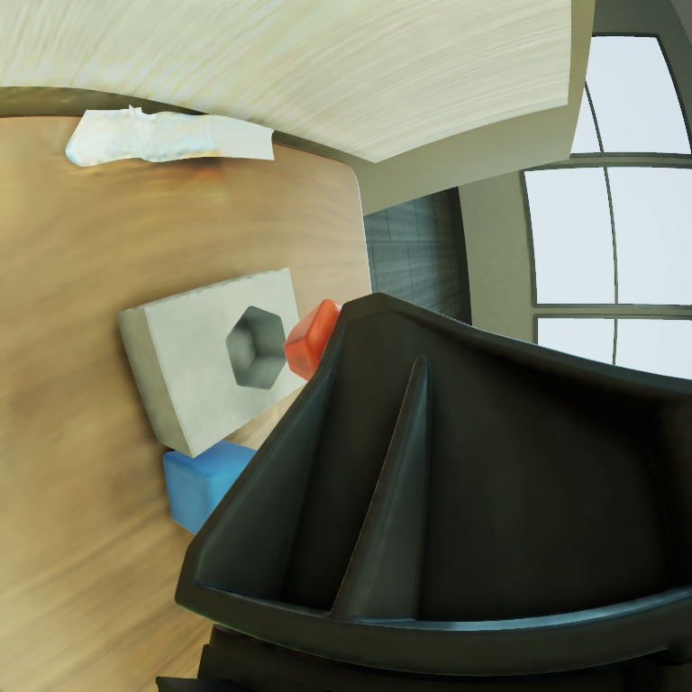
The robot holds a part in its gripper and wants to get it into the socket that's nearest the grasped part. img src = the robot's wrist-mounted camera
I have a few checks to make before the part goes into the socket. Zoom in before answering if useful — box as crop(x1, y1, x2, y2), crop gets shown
crop(130, 250, 330, 450)
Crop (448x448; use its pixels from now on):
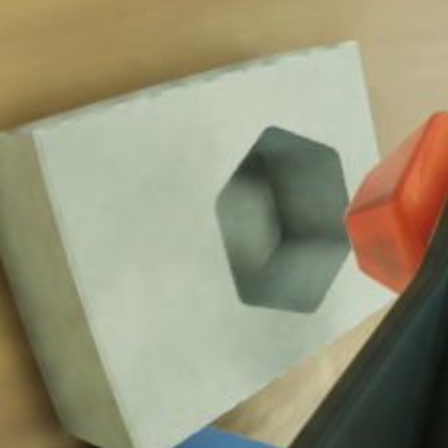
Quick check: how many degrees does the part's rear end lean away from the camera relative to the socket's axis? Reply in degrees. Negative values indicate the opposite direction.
0
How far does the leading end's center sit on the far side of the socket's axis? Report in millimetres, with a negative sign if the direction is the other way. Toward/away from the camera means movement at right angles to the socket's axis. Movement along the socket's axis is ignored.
-2.5
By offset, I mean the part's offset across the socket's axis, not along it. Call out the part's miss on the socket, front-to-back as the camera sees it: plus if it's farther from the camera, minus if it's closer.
-2.5 mm
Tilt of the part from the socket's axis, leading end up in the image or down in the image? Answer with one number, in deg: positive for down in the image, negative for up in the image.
+5
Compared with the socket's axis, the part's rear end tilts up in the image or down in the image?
Up
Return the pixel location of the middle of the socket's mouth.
[291, 222]
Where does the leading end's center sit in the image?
[379, 227]
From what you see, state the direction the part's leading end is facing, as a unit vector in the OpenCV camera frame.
[-0.84, 0.07, 0.53]
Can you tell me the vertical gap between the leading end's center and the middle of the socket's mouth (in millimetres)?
20.5
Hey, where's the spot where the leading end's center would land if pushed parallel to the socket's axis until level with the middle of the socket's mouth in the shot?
[280, 223]
